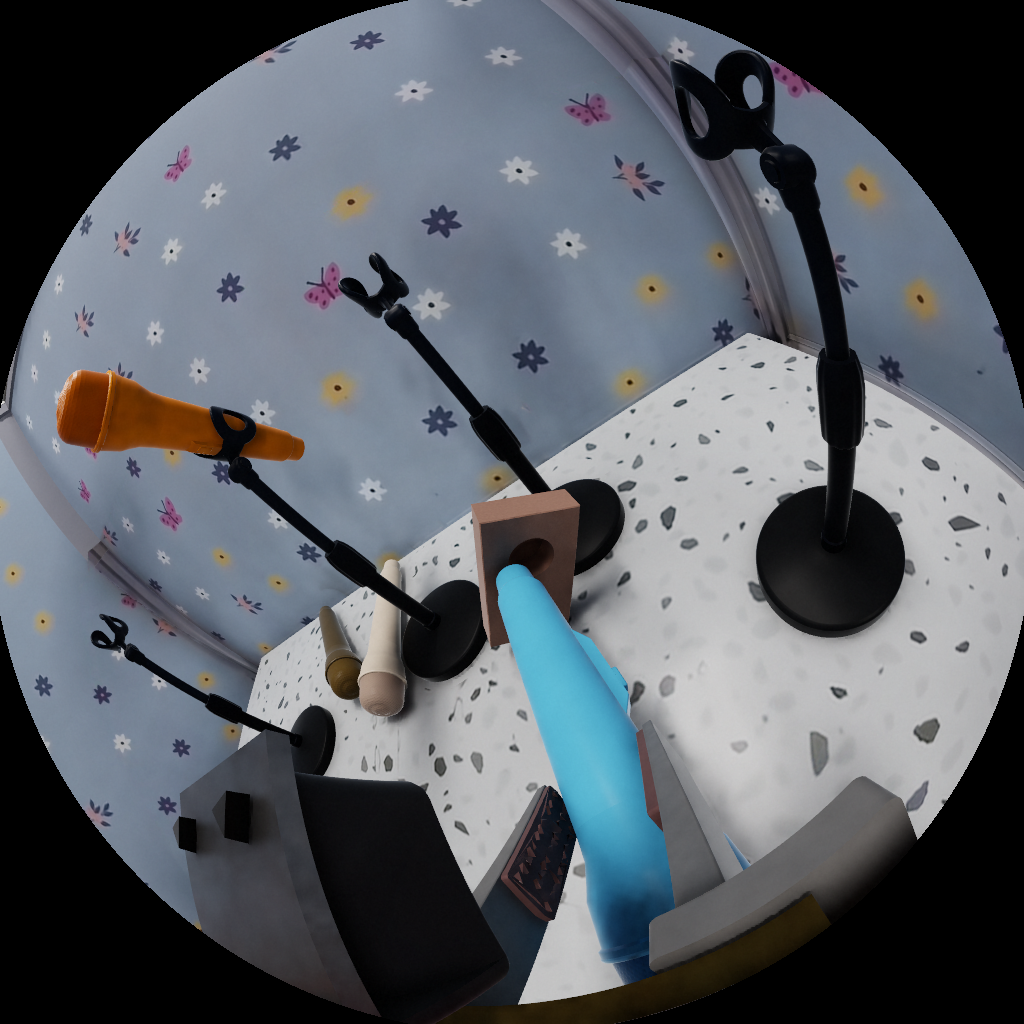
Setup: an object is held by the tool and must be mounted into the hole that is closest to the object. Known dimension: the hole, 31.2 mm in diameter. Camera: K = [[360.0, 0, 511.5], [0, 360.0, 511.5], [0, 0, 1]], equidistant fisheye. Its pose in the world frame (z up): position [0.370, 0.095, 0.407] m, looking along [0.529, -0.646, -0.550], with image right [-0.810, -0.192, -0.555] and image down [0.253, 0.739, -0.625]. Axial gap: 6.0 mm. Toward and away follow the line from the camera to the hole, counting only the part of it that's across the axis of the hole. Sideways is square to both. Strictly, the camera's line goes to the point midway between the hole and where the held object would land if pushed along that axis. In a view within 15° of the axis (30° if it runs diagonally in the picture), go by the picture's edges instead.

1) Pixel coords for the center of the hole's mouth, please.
[531, 558]
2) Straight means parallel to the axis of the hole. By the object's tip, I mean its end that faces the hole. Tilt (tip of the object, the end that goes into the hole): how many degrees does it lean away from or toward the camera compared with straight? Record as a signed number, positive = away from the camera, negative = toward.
9°
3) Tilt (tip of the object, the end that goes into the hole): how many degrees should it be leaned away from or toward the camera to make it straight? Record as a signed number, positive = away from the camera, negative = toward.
-9°
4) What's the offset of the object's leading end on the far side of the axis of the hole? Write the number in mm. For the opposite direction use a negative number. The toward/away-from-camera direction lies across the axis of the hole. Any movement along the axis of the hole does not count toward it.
+2
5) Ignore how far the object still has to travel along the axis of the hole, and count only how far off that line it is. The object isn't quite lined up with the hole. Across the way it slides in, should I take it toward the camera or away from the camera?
toward
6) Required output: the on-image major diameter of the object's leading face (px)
36 px
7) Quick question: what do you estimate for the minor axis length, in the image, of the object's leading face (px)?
29 px
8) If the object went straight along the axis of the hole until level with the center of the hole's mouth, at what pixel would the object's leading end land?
[510, 573]
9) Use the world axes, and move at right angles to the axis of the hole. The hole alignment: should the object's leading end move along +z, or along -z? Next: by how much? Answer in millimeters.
-z, 1 mm
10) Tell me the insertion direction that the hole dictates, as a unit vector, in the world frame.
[0.56, -0.83, 0.00]
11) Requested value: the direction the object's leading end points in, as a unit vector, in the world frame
[0.58, -0.80, -0.14]
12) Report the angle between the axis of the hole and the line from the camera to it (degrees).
42°
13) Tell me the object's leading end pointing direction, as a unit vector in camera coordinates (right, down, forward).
[-0.24, -0.35, 0.90]
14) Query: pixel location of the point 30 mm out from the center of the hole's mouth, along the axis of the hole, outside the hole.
[548, 588]
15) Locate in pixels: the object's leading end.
[513, 578]
